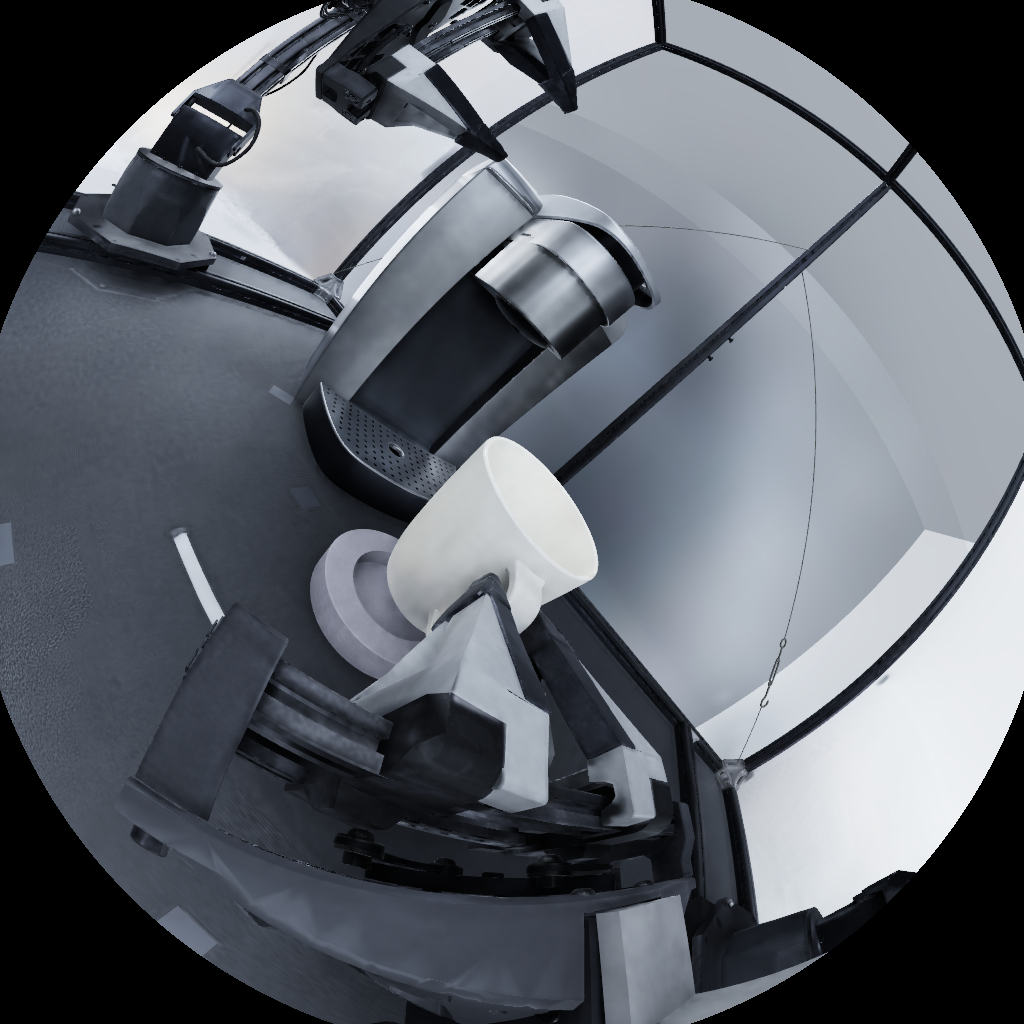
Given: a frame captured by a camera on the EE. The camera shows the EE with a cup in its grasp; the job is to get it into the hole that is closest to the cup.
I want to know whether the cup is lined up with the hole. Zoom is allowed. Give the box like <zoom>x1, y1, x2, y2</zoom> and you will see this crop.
<zoom>310, 360, 710, 760</zoom>
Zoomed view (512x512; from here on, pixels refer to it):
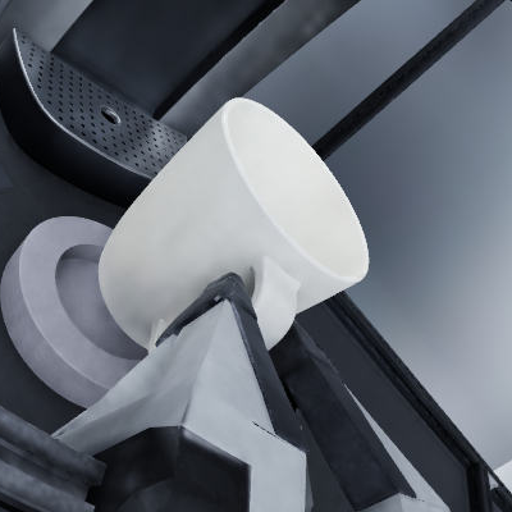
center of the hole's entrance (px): [113, 299]
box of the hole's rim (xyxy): [55, 244, 166, 359]
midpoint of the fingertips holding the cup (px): [256, 296]
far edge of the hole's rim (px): [142, 274]
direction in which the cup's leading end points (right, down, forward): [-0.73, 0.56, 0.41]
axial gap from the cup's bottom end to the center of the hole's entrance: 33.1 mm
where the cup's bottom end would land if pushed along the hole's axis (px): [111, 331]
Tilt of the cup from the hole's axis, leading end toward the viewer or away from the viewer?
away
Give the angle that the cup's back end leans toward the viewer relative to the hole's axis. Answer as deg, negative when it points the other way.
7
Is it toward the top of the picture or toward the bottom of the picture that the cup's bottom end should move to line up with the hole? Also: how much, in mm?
up, 11.0 mm
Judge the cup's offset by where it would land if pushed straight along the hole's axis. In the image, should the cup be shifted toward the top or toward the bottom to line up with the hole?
Toward the top
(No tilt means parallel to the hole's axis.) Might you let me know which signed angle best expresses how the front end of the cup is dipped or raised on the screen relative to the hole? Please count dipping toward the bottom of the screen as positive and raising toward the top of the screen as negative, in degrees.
-4°
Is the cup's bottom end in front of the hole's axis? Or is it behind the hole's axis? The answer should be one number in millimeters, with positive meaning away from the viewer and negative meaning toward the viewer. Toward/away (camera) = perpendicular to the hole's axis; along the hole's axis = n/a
-18.2
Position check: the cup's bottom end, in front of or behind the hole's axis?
in front
